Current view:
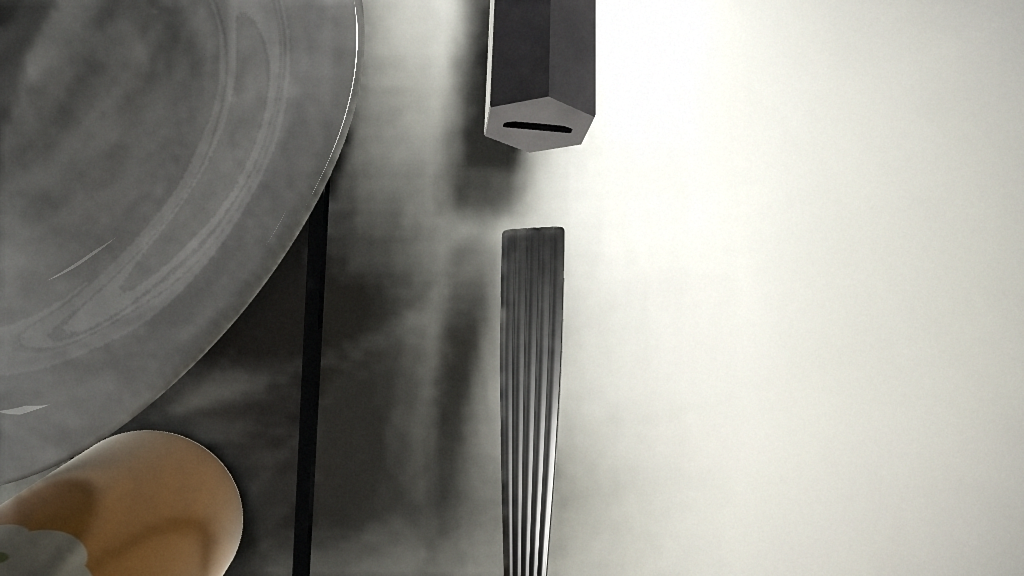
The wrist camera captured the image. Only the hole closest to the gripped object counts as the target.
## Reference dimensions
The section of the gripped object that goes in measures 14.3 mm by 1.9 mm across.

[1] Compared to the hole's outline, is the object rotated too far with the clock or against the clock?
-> against
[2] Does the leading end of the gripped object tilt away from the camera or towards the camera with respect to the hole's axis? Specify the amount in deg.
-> Away, 2°
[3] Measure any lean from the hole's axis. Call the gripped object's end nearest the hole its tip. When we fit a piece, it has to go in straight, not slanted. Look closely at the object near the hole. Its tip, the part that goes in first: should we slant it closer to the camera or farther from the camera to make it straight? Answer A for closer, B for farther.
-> A
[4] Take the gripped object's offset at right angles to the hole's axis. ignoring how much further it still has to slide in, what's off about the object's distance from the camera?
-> it's too far
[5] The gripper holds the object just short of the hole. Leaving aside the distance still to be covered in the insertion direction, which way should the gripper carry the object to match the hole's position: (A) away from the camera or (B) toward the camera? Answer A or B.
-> B
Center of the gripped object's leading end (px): (533, 227)
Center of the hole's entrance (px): (538, 126)
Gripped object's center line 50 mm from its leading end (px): (529, 455)
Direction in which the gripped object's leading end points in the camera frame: [0.03, -0.95, 0.31]
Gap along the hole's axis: 22 mm
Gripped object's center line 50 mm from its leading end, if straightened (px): (527, 456)
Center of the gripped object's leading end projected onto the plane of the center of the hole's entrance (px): (535, 140)
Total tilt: 2°
